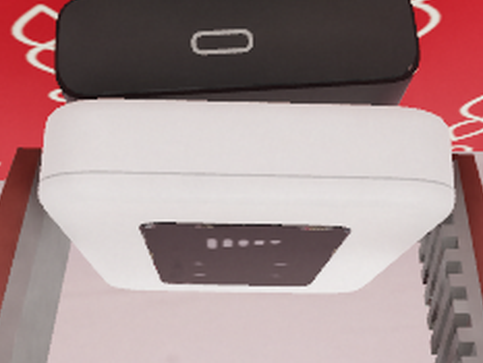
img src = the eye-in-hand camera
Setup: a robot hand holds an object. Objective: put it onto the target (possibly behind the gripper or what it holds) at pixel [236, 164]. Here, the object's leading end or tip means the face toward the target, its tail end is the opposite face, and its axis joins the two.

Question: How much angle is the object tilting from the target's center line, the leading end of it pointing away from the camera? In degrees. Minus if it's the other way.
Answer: -1
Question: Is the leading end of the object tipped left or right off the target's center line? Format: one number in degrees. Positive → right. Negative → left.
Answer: +4
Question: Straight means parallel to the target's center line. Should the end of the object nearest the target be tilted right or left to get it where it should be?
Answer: left
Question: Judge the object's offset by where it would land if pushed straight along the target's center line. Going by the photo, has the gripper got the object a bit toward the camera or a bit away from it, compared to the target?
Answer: A bit toward the camera, 3.4 mm.
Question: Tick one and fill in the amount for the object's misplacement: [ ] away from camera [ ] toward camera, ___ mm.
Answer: Toward camera, 3.4 mm
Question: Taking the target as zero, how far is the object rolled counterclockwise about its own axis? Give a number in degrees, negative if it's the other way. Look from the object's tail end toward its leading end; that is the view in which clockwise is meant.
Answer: -1
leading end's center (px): (241, 182)
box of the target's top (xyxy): [63, 81, 411, 218]
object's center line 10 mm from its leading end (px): (240, 237)
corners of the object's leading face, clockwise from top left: (36, 92), (462, 103), (357, 233), (112, 229)
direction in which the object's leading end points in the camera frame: [0.01, -0.92, 0.39]
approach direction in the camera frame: [-0.06, -0.91, 0.41]
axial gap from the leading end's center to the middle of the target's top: 4.6 mm
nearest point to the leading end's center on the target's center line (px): (237, 187)
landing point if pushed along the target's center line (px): (240, 159)
